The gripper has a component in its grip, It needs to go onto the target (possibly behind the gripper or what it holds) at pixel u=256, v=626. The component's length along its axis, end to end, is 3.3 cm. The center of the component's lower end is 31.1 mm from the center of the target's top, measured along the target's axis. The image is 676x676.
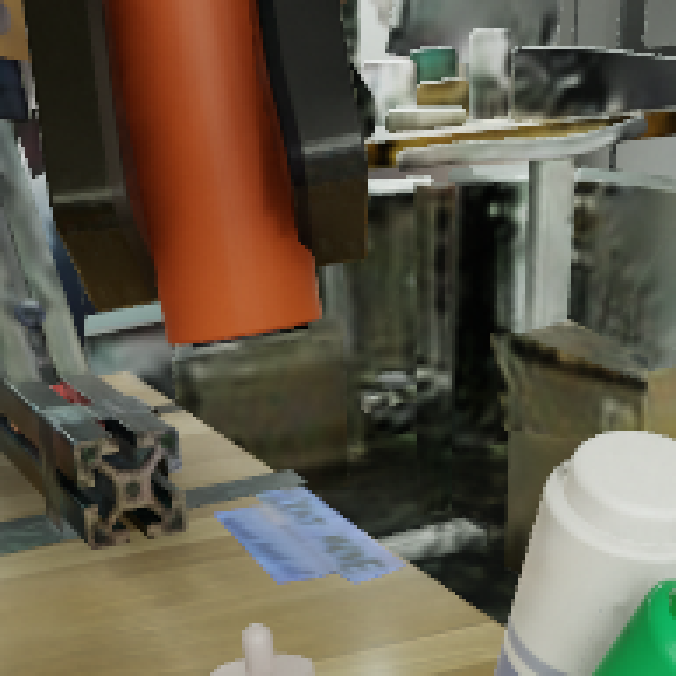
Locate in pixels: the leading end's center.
[244, 331]
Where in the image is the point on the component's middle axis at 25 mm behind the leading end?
[198, 45]
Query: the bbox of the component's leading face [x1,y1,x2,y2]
[168, 317, 322, 345]
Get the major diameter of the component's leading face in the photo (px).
156 px
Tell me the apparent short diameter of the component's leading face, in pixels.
10 px
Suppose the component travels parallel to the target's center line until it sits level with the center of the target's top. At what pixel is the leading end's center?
[266, 618]
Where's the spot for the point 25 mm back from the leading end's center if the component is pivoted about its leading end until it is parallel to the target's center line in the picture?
[223, 39]
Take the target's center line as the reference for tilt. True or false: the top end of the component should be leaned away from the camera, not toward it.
False
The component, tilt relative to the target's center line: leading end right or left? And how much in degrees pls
right, 5 degrees
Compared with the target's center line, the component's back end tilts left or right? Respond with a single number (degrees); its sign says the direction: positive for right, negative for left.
-5
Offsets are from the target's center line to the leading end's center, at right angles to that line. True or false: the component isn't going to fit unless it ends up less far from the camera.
True
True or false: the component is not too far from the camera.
False
